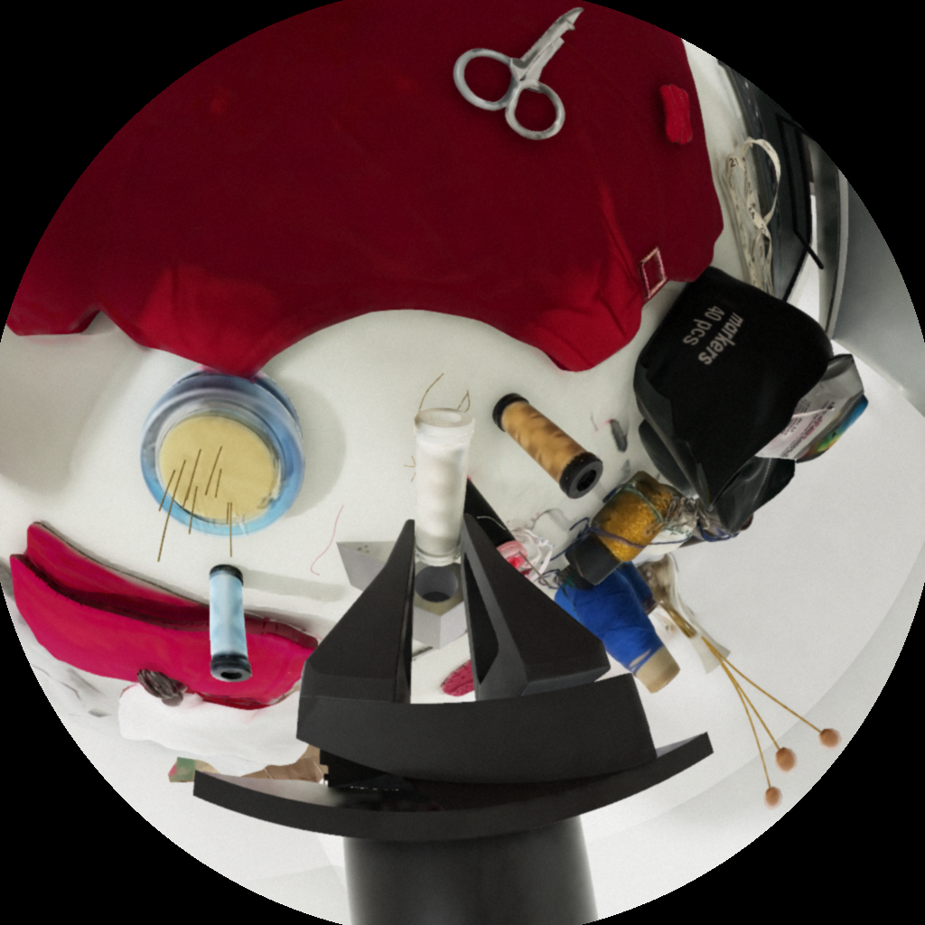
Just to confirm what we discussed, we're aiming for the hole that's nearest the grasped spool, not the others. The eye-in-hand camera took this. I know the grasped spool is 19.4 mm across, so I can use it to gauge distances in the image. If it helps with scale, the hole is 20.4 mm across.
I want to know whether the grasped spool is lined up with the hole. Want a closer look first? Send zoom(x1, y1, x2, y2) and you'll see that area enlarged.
zoom(340, 420, 600, 680)
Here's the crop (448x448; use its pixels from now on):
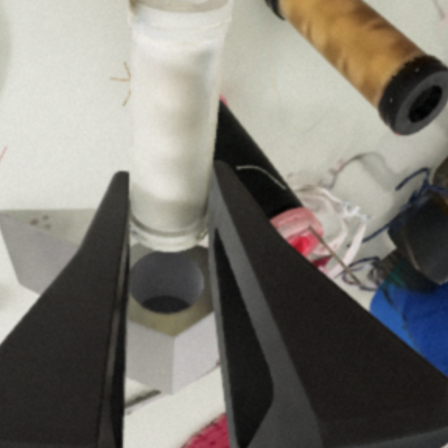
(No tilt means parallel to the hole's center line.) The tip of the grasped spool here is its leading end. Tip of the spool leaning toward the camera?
Yes
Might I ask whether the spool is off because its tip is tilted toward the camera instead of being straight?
Yes
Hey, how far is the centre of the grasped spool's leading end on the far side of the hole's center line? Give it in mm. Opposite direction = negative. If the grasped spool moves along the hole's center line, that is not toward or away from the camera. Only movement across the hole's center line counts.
0.2
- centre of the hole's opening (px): x=165, y=281
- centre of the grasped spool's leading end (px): x=168, y=224
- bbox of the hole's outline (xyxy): [128, 250, 203, 313]
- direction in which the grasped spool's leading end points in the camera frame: [-0.08, 0.88, 0.47]
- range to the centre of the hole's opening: 15.6 cm
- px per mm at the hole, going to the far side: 3.1
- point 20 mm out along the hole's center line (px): x=166, y=238
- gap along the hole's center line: 25.4 mm
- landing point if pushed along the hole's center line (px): x=167, y=280
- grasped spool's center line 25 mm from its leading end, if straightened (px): x=170, y=150
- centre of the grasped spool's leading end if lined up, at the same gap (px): x=166, y=225
